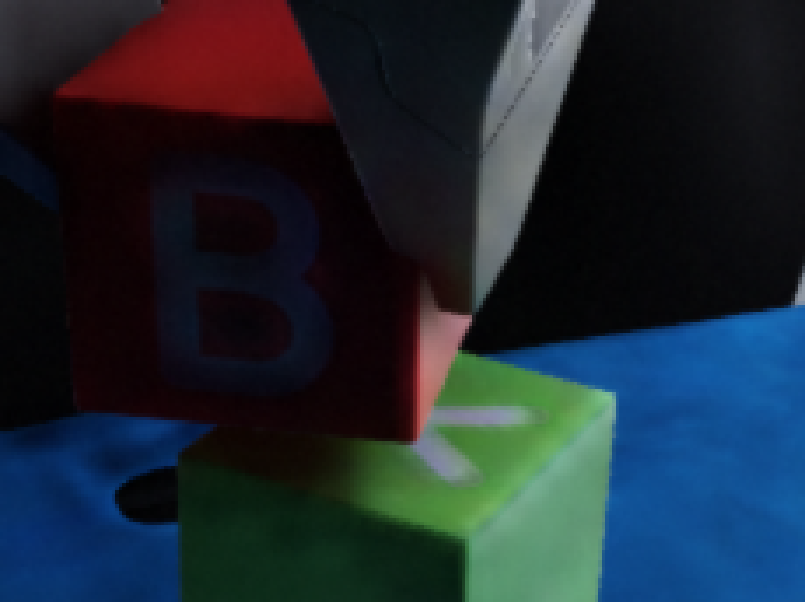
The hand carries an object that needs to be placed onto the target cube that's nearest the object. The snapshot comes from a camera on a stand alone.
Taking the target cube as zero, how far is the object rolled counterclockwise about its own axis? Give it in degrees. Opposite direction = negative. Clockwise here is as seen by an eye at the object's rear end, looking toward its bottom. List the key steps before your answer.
Across its bottom, its midline runs from (138, 331) to (454, 364)
Matched to the target cube, that would run from (163, 309) to (436, 386)
So it's rolled about 17° counterclockwise
=> +17
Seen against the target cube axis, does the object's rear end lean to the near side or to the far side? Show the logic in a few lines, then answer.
If it were straight, the object would be seen about 62° from end-on
It's seen about 60° from end-on
Its rear end leans 62 - 60 = 2° to the near side, so its bottom points to the far side
=> Near side
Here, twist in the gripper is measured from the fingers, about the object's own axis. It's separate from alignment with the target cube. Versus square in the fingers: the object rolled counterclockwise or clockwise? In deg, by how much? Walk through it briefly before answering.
Across its bottom, its midline runs from (138, 331) to (454, 364)
Square in the fingers, that would run from (154, 315) to (443, 380)
So it's rolled about 12° counterclockwise
=> Counterclockwise, 12 degrees
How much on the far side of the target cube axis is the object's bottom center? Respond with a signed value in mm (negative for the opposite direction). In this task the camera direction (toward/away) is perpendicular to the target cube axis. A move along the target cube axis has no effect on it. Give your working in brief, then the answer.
Bottom at (297, 347), target cube at (411, 419)
Gap along the axis ≈ 4.7 mm
Pushed straight on, it lands at (297, 391)
Its miss has a component of 29.4 px to the far side
Scale that way ≈ 5.27 px/mm
Offset = 29.4 / 5.27 = 5.6 mm
=> +5.6
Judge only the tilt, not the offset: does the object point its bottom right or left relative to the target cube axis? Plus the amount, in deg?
Right, 1 degree
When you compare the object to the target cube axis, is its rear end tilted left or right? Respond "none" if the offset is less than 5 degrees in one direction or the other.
none
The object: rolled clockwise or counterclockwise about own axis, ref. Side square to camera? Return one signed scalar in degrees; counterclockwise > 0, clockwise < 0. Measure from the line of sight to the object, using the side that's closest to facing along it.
-17
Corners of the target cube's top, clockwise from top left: (172, 451), (361, 320), (620, 391), (472, 540)
